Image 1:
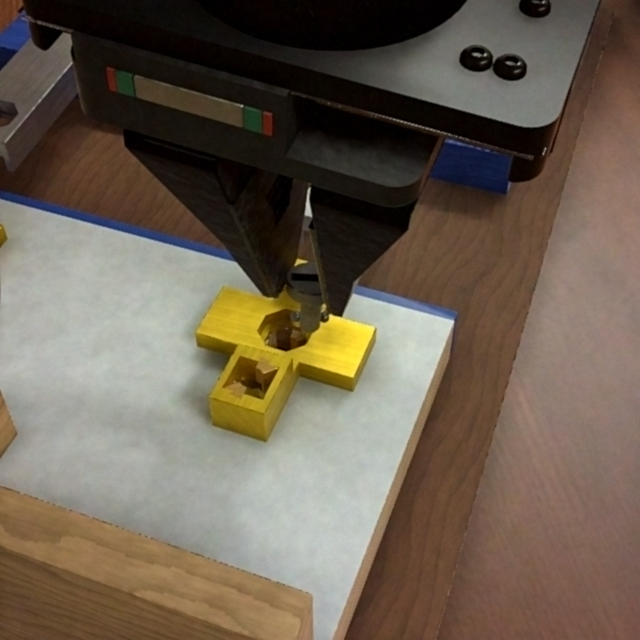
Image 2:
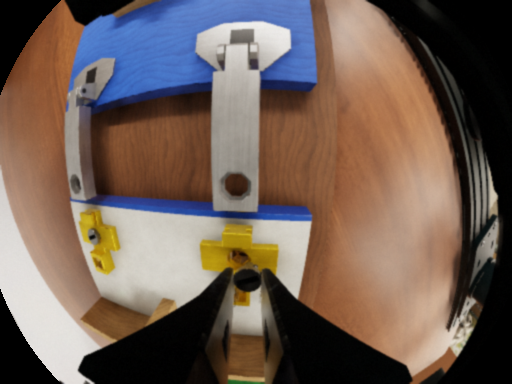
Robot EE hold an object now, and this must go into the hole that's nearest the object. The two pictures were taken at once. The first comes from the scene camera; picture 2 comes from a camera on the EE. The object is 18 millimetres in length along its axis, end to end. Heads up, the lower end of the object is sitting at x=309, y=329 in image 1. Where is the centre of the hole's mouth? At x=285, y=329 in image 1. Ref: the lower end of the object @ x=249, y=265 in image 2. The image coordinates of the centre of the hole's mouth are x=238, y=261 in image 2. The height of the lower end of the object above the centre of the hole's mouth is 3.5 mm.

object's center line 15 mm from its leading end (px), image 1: x=312, y=287
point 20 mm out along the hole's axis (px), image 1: x=283, y=280
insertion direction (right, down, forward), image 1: [0.00, 0.67, 0.74]
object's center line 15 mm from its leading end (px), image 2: x=247, y=277
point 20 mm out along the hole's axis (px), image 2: x=233, y=281
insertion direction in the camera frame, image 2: [0.05, -0.22, 0.97]
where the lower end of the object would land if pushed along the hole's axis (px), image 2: x=250, y=262
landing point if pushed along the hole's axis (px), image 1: x=309, y=337
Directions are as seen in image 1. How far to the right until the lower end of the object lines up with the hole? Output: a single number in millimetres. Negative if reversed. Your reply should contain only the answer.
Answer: -6.7
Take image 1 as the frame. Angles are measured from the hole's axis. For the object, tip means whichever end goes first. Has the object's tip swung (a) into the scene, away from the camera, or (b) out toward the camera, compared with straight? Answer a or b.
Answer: b
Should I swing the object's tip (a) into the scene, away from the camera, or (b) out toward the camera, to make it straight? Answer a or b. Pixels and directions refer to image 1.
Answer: a
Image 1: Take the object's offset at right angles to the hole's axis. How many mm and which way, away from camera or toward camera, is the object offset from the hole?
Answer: 3.0 mm toward the camera.
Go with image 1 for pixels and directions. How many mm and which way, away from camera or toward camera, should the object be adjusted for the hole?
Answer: 3.0 mm away from the camera.
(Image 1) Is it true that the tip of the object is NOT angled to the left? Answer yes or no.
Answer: no
